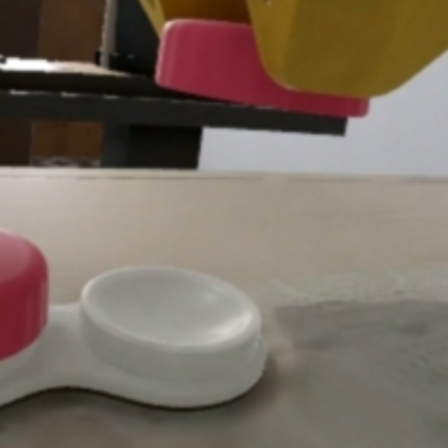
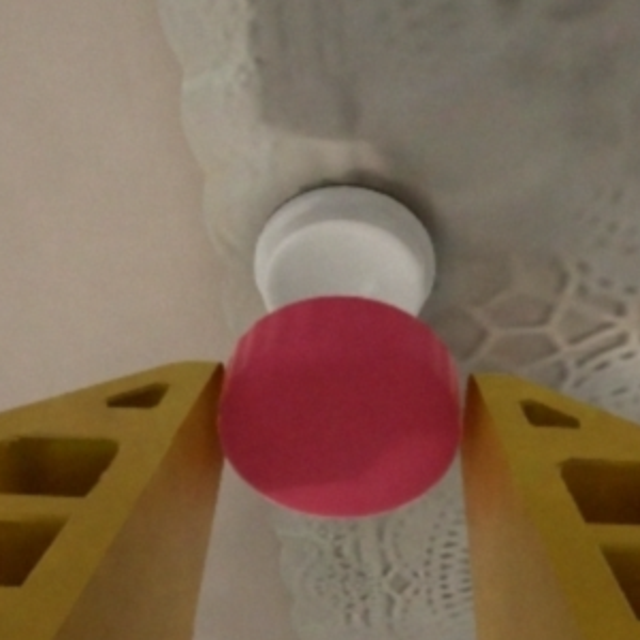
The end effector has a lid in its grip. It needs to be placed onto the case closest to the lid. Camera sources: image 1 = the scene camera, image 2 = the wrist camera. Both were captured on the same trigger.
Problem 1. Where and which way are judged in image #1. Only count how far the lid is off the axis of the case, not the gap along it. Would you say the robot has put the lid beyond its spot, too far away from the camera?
Yes
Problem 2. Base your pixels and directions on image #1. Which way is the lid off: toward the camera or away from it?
Away from the camera, 2.3 mm.
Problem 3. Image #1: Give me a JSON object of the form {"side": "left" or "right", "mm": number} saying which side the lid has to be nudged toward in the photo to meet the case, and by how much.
{"side": "left", "mm": 7.8}
